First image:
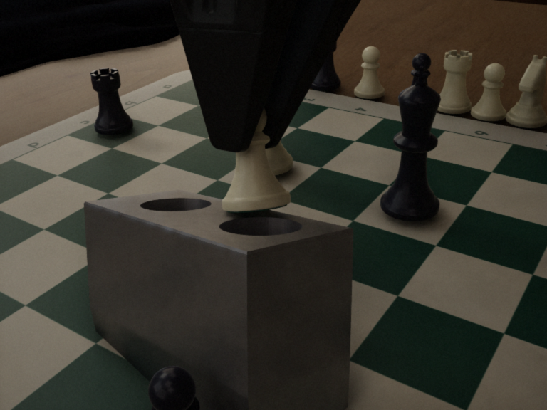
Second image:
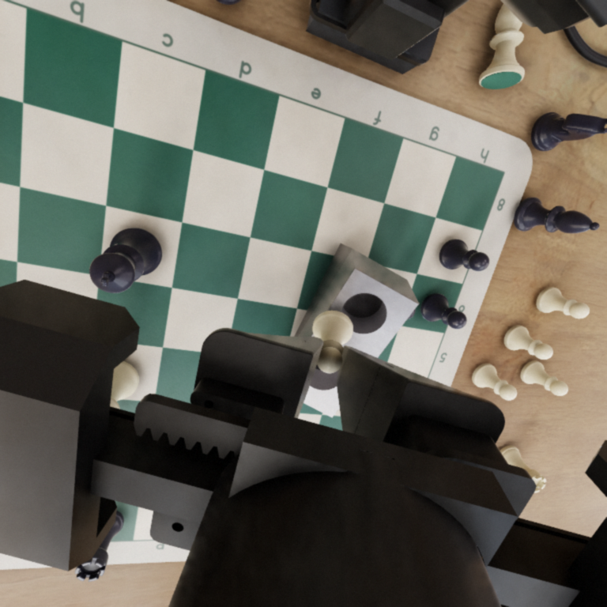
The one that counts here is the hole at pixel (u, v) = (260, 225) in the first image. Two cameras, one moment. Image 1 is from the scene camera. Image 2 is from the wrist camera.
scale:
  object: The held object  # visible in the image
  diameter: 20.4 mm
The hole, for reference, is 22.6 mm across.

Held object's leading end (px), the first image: [257, 207]
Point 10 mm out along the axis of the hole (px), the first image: [260, 189]
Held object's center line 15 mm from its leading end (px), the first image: [251, 157]
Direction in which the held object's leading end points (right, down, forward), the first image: [0.11, 0.99, 0.11]
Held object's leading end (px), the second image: [332, 326]
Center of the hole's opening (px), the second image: [364, 314]
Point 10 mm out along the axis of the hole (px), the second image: [365, 322]
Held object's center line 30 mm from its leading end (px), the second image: [328, 364]
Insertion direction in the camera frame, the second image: [0.10, -0.39, 0.92]
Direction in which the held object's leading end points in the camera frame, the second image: [0.13, -0.51, 0.85]
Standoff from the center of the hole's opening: 1.7 mm
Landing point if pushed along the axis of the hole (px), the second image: [333, 325]
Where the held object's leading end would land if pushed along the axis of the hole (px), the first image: [257, 213]
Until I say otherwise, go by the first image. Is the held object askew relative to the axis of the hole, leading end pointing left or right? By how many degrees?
Right, 6.3 deg
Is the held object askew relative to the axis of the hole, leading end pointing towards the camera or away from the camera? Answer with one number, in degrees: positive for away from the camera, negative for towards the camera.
-4.5
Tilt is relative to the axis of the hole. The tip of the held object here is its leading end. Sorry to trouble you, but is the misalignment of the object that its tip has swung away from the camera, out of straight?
No
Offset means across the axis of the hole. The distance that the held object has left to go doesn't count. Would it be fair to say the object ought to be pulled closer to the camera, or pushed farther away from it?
pulled
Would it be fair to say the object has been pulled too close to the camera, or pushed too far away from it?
pushed
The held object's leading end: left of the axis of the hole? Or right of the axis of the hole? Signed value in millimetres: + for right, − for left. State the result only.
-1.1
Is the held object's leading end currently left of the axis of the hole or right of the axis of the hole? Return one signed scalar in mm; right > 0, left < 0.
-1.1
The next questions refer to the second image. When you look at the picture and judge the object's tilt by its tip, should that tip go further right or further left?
The tip should go further left.
